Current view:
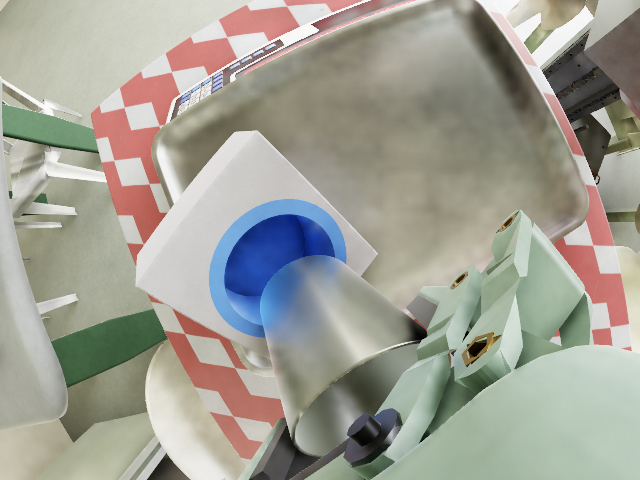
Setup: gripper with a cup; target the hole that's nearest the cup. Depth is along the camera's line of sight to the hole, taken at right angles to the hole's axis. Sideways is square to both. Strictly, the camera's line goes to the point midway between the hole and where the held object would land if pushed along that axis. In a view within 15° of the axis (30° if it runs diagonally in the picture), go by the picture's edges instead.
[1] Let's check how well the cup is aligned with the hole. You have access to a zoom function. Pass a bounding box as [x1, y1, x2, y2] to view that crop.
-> [110, 130, 460, 480]
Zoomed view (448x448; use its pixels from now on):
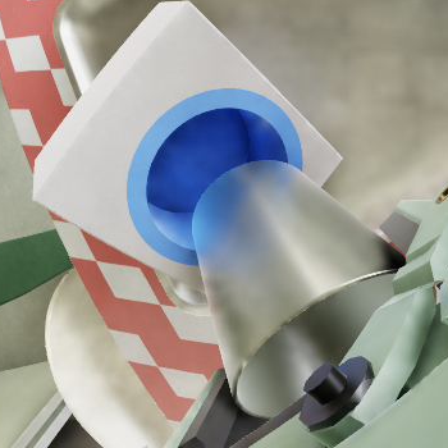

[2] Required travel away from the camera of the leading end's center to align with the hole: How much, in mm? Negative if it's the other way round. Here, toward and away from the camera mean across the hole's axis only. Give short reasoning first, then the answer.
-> Leading end at [255, 217], hole at [222, 183]
Gap along the axis ≈ 6.4 mm
Pushed straight in, it lands at [248, 210]
Its miss has a component of 37.3 px further from the camera
Scale that way ≈ 1.95 px/mm
Offset = 37.3 / 1.95 = 19.1 mm
Answer: -19.1

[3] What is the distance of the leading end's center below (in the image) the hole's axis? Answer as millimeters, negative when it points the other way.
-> 0.5

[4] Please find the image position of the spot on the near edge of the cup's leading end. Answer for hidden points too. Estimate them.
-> [215, 179]

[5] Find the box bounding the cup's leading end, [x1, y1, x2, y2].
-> [191, 159, 313, 266]

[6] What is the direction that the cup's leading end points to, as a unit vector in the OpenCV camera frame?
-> [-0.37, -0.41, 0.83]

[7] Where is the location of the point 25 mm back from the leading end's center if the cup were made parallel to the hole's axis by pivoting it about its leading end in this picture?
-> [286, 246]

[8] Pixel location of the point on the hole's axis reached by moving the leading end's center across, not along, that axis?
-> [228, 190]
